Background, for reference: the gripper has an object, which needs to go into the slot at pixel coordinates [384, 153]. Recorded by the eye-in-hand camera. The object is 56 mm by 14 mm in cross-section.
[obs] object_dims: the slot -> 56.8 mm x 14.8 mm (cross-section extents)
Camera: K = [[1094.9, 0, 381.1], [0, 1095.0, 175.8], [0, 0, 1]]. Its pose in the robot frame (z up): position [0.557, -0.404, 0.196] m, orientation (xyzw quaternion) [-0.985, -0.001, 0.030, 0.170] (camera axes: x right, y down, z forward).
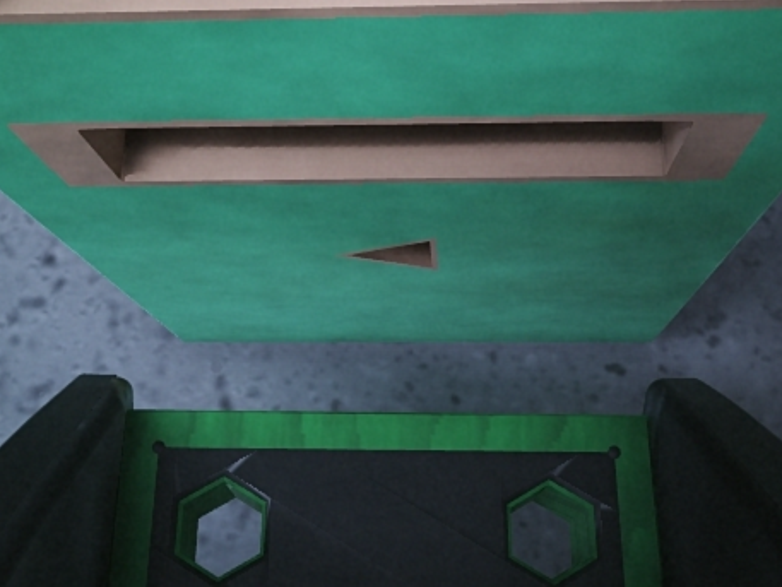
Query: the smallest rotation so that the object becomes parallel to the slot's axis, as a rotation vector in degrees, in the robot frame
[5, 0, -1]
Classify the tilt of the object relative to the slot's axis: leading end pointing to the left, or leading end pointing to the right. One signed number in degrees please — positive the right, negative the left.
-0.3
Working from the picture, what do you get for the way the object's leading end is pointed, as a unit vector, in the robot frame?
[-0.01, 1.00, -0.08]
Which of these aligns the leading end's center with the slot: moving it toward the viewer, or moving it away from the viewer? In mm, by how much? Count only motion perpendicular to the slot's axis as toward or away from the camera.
25.3 mm toward
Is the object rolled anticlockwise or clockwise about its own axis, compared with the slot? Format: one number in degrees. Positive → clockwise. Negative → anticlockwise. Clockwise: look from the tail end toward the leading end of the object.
4.8
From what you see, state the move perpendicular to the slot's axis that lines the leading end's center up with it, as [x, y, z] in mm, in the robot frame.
[1.0, 0.0, 25.2]
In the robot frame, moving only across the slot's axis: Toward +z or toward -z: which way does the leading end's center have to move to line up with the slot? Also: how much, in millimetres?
25.2 mm +z
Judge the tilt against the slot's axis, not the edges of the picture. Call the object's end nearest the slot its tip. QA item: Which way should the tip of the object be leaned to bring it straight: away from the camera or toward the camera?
The tip should be leaned 4.8° toward the camera.
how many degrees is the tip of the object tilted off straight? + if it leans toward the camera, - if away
-4.8°
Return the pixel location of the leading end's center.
(385, 424)
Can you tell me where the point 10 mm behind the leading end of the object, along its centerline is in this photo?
(385, 517)
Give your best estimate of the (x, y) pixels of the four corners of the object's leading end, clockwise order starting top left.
(124, 408), (648, 414), (620, 439), (147, 434)
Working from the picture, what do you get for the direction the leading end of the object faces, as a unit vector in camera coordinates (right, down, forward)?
[0.01, -0.91, 0.41]
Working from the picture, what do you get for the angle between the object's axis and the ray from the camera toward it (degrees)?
78.4
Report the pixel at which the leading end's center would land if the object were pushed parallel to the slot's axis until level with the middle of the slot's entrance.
(388, 228)
